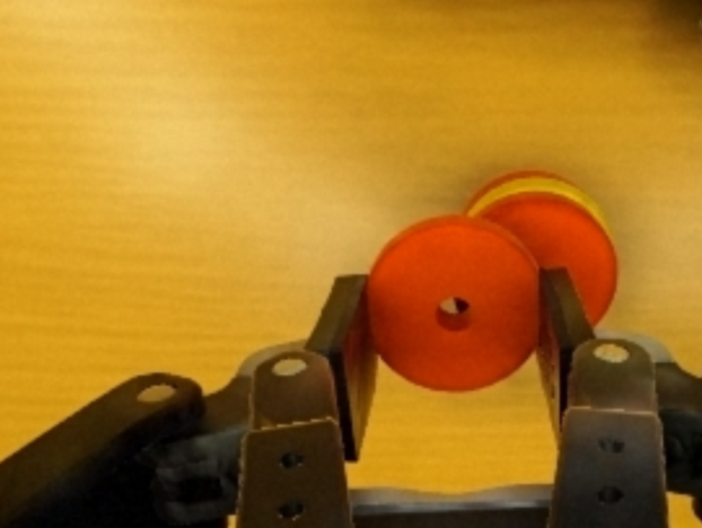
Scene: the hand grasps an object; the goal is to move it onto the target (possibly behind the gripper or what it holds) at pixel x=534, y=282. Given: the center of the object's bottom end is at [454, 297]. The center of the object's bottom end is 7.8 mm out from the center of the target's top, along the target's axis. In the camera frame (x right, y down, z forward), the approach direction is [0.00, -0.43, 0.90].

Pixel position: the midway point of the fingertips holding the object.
[455, 313]
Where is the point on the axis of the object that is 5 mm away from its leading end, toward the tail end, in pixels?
[454, 306]
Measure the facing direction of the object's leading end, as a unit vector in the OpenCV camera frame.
[0.00, -0.42, 0.91]
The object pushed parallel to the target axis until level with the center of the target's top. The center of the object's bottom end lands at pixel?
[454, 283]
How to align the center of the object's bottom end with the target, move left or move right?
Right
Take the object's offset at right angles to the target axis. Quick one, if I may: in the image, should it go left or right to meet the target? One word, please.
right
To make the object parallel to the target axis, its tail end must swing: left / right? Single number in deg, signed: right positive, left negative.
0
